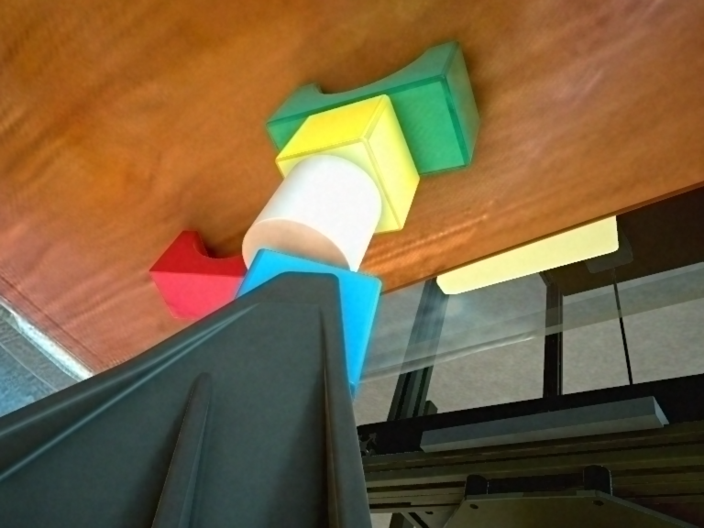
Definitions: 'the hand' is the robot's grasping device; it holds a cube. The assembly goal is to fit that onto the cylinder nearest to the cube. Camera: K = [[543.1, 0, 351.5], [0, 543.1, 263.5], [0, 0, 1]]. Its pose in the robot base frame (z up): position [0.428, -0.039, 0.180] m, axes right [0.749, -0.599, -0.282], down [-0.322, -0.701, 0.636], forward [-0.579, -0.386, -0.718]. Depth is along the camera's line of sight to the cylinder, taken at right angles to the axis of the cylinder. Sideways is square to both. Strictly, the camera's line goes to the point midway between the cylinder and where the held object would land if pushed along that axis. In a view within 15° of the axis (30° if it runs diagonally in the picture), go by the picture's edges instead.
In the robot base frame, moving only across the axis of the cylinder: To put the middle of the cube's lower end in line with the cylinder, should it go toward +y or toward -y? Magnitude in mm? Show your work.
Move to the right ≈ -8.2 mm, along [0.48, -0.88, 0.00]
Move further from the camera ≈ -3.1 mm, along [-0.88, -0.48, 0.00]
y: -8.2 × -0.88 + -3.1 × -0.48 = 8.7 mm
Final answer: 8.7 mm +y
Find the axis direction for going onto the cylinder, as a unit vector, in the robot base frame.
[0.00, 0.00, -1.00]
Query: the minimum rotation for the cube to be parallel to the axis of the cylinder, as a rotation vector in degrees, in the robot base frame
[-4, -3, 0]
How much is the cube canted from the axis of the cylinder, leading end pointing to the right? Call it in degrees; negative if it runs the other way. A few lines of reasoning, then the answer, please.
Leading end at (314, 304)
10 mm back along its center line: (303, 336)
If it were straight, that would be at (299, 334)
The difference has a component of 3.7 px to the right
At about 4.38 px/mm, that's 3.7 / 4.38 = 0.8 mm
Its rear end leans asin(0.8 / 10) = 5° that way, so its leading end points to the left
Final answer: -5
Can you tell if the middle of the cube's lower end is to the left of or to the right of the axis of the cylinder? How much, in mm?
8.2 mm right
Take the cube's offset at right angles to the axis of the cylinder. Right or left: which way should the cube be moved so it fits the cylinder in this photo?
left
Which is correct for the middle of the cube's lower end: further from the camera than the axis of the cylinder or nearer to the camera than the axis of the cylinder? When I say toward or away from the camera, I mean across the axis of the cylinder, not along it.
Further
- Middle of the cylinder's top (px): (295, 266)
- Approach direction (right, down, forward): [0.28, -0.64, 0.72]
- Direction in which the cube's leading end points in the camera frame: [0.20, -0.66, 0.72]
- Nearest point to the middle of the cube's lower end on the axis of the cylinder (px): (287, 281)
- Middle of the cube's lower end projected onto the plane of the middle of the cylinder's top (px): (321, 289)
